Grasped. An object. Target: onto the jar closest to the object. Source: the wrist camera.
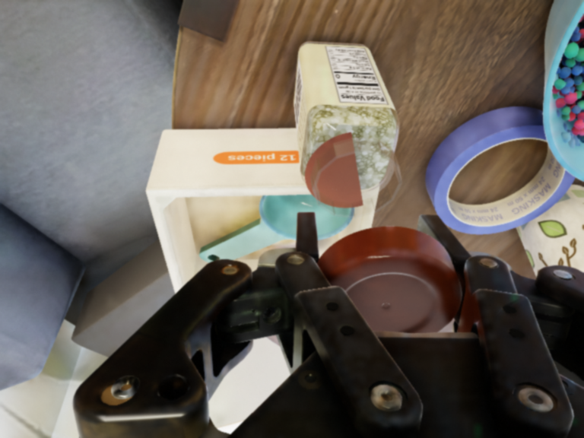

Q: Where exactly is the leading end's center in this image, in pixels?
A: x=380, y=279
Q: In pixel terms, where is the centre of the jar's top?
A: x=356, y=186
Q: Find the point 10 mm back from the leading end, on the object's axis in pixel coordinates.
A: x=385, y=302
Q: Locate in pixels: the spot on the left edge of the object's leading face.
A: x=313, y=292
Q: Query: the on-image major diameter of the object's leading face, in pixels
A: 141 px
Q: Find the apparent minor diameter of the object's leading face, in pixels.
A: 96 px
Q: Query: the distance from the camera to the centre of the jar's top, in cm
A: 19.1 cm
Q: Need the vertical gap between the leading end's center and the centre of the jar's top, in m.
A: 0.0577 m
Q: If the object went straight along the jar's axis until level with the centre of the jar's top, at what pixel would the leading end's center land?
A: x=352, y=168
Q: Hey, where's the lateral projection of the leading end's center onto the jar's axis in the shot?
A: x=385, y=296
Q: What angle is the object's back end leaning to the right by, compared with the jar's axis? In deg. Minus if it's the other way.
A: -2
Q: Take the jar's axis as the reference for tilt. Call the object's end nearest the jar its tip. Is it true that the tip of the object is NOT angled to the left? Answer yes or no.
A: yes
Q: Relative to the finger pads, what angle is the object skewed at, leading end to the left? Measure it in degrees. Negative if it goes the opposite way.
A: 0
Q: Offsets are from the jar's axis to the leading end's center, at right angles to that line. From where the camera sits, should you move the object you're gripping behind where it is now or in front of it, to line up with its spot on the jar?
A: Behind
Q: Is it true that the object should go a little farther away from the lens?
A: Yes
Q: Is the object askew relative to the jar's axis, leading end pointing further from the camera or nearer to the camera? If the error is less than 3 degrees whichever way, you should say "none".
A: further
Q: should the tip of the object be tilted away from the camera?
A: no
